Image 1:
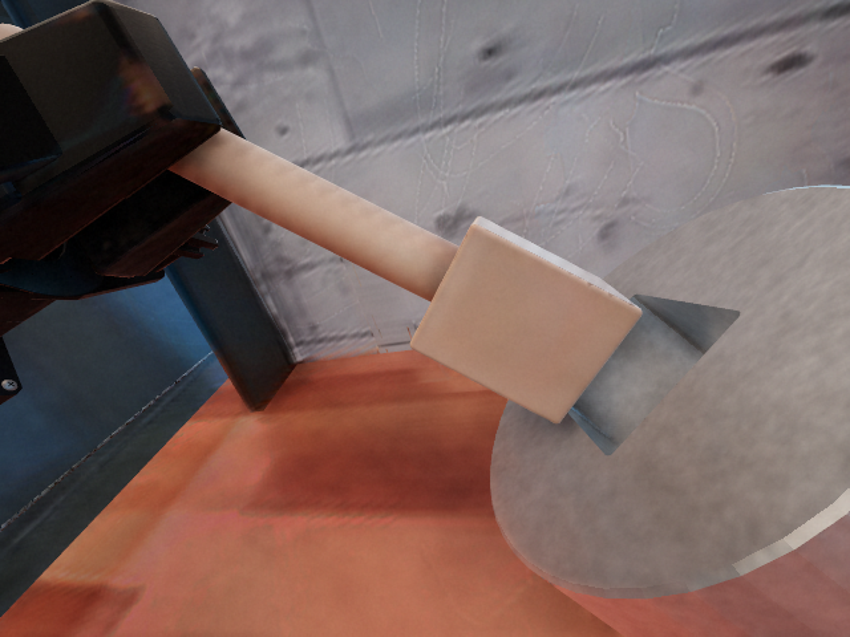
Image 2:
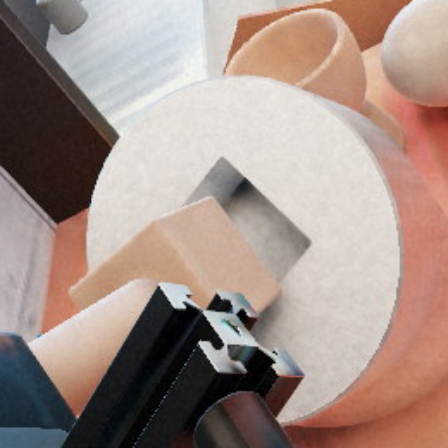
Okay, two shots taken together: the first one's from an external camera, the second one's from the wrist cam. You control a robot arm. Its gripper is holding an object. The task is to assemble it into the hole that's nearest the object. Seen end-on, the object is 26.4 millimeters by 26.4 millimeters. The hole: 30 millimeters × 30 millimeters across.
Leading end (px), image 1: (583, 346)
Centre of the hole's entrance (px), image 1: (623, 361)
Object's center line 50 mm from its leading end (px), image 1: (375, 238)
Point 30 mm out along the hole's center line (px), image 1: (504, 266)
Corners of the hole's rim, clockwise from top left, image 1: (634, 293), (743, 311), (608, 458), (549, 392)
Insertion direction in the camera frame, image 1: [0.79, 0.60, 0.08]
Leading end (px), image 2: (206, 273)
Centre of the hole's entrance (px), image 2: (227, 244)
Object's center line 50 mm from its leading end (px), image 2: (106, 338)
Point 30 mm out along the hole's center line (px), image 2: (165, 247)
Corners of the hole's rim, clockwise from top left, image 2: (221, 154), (313, 242), (232, 339), (149, 246)
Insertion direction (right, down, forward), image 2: [0.52, 0.18, 0.83]
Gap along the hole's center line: 5.0 mm
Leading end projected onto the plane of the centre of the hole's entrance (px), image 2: (215, 272)
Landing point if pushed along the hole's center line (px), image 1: (600, 360)
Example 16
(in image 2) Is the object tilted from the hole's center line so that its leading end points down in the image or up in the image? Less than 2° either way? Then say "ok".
Up
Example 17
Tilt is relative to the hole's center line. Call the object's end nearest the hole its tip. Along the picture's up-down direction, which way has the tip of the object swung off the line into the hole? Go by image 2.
Upward
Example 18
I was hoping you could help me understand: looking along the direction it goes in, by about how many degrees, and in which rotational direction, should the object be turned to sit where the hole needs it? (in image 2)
12.6° counterclockwise
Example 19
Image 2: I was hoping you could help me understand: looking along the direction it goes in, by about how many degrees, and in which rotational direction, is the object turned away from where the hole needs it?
12.6° clockwise
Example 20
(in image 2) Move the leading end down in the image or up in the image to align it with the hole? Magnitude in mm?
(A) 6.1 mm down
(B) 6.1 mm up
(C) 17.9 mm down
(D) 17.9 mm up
B
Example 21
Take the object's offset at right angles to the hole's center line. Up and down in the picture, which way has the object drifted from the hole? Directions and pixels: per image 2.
Down
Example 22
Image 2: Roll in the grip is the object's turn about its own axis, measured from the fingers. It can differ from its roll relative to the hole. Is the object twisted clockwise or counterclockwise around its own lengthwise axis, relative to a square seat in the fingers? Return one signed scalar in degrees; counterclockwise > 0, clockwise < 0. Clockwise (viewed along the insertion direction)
-18.3
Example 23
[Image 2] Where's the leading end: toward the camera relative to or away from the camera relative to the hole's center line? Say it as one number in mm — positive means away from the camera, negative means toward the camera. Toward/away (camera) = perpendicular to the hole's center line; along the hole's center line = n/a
3.7
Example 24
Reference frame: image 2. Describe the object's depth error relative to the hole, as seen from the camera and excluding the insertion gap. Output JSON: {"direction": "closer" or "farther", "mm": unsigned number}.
{"direction": "farther", "mm": 3.7}
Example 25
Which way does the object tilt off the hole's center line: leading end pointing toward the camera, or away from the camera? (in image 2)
Away
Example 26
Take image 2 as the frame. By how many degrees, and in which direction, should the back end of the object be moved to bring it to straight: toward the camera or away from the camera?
4.0°, away from the camera
